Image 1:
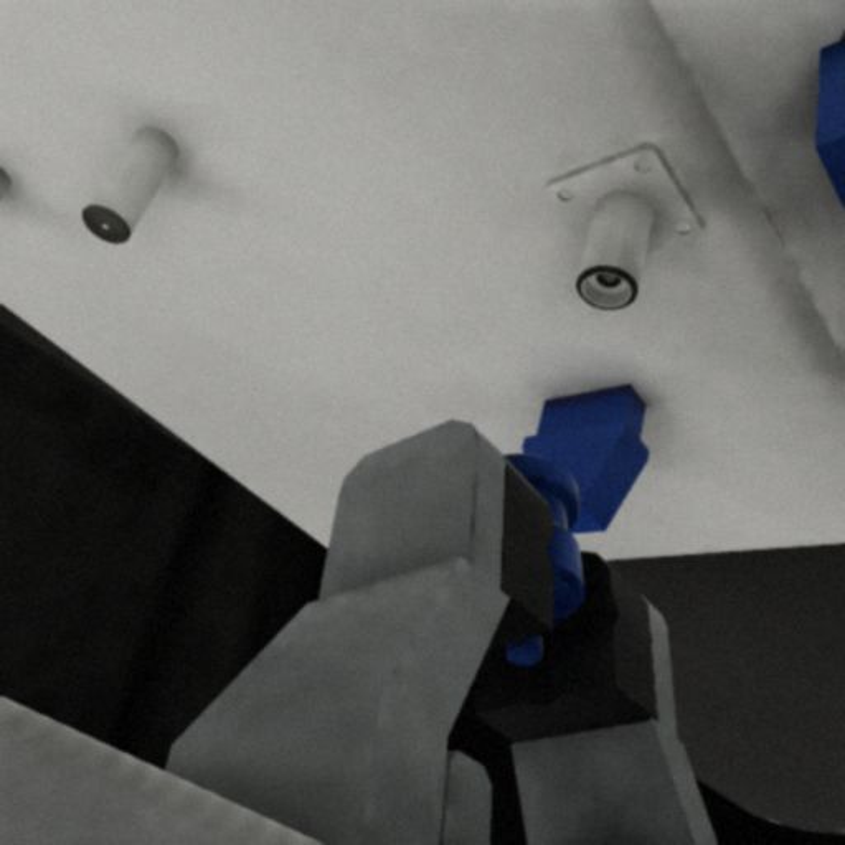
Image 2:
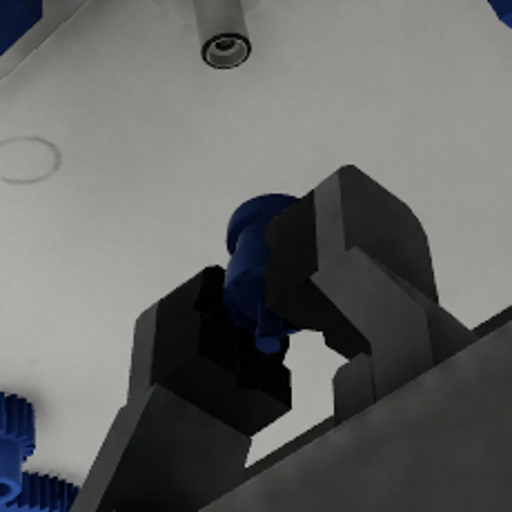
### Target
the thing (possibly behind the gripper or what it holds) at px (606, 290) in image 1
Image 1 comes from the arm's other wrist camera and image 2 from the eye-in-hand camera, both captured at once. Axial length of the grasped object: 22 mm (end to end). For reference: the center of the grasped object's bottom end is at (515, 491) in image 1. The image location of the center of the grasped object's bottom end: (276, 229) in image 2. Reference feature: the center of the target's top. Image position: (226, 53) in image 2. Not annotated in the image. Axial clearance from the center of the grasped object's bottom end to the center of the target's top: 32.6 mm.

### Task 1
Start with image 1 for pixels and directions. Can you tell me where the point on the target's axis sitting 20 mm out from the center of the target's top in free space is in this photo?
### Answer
(580, 408)
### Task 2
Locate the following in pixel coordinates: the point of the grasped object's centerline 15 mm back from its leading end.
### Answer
(521, 598)
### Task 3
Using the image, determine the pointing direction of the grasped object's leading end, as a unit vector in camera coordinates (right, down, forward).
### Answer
[0.03, -0.73, 0.68]
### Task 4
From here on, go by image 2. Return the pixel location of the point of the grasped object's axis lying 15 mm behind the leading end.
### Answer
(273, 303)
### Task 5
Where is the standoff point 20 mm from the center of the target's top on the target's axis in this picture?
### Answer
(245, 145)
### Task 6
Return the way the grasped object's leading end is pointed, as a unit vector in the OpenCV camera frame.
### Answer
[0.04, -0.53, 0.85]
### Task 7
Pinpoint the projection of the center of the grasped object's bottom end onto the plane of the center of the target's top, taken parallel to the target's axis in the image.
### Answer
(243, 71)
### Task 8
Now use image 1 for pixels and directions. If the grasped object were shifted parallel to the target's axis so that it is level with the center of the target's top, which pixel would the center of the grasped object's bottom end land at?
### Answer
(566, 293)
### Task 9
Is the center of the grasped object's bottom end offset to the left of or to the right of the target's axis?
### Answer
Left
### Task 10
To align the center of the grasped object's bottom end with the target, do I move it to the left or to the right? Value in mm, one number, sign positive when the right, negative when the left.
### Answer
5.2
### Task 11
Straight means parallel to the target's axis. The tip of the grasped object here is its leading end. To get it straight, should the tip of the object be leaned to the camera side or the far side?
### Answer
Lean it 11° to the camera side.
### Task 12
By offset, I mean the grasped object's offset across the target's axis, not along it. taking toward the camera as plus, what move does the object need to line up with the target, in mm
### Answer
+2.2 mm
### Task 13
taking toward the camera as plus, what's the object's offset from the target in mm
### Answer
-2.2 mm
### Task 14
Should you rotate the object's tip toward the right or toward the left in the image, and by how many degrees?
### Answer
Toward the right, 14°
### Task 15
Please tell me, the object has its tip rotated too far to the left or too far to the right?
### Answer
Too far to the left.
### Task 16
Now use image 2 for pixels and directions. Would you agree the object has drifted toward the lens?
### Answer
No
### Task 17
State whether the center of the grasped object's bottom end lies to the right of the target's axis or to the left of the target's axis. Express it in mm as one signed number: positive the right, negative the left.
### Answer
2.1
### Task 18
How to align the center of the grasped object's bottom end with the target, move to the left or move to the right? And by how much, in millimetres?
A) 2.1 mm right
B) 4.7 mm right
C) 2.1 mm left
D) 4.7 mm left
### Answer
C
